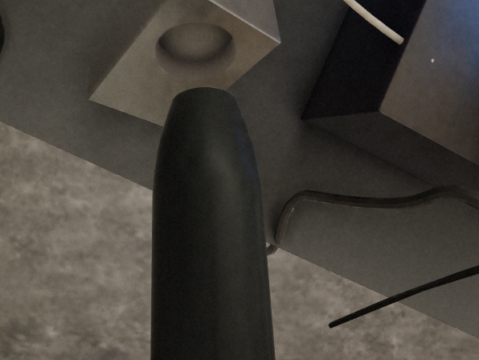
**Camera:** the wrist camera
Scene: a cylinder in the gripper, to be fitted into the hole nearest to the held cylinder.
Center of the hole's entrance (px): [196, 52]
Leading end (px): [204, 100]
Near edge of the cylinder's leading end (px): [202, 84]
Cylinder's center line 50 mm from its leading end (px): [208, 230]
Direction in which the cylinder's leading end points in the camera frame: [-0.05, -0.95, 0.32]
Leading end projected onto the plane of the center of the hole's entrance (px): [200, 51]

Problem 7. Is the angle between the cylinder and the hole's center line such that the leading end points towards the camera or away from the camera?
Towards
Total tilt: 10°
